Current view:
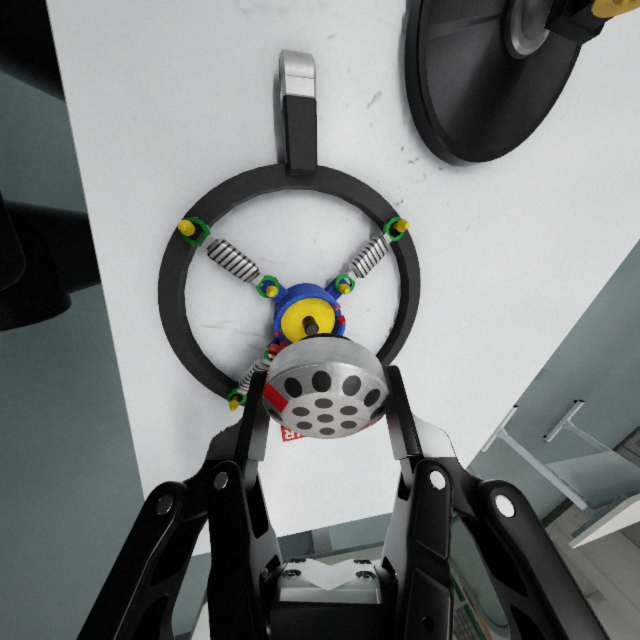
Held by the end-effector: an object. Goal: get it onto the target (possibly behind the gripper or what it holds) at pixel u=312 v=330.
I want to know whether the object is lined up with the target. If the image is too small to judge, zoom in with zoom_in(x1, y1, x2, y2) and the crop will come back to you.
zoom_in(240, 290, 420, 470)
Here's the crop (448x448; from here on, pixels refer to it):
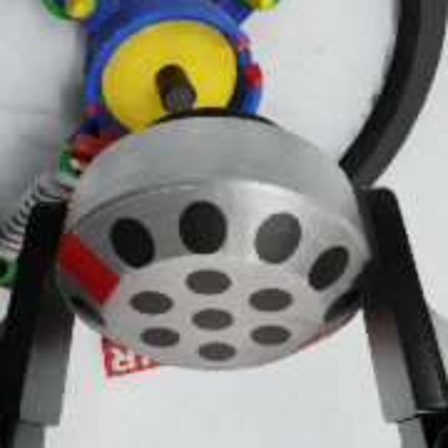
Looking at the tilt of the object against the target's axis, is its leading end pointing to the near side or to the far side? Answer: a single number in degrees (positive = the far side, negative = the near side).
-6
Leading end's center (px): [212, 179]
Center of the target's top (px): [179, 99]
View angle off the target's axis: 29°
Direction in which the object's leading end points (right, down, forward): [0.02, -0.58, 0.81]
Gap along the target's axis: 43.8 mm
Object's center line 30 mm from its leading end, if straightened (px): [251, 271]
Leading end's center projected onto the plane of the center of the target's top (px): [179, 99]
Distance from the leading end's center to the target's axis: 0.1 mm
